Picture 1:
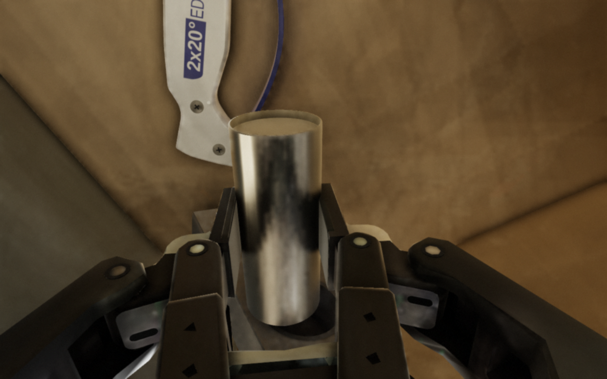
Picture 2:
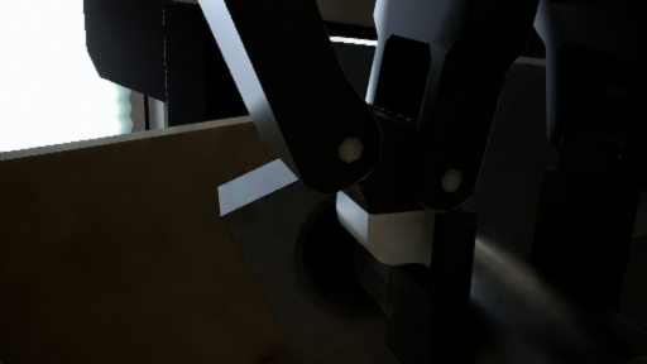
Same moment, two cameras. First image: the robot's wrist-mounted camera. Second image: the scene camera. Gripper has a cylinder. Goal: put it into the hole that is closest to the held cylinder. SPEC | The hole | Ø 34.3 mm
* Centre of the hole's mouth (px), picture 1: (302, 305)
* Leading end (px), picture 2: (409, 248)
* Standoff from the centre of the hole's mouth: 7.5 mm
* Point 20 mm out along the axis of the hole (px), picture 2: (384, 285)
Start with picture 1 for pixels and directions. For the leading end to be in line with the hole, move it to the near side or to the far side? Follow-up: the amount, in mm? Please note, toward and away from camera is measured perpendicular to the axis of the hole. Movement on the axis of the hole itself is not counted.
5.6 mm to the far side
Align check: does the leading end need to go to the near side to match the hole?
No
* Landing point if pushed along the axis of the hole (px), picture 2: (400, 238)
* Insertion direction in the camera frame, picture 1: [-0.15, 0.88, 0.45]
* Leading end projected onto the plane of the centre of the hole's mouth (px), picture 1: (281, 310)
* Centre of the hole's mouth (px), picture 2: (365, 253)
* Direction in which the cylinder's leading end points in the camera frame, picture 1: [0.01, 0.89, 0.45]
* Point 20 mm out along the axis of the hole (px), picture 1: (309, 270)
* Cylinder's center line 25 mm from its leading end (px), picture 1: (281, 250)
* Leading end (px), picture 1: (283, 297)
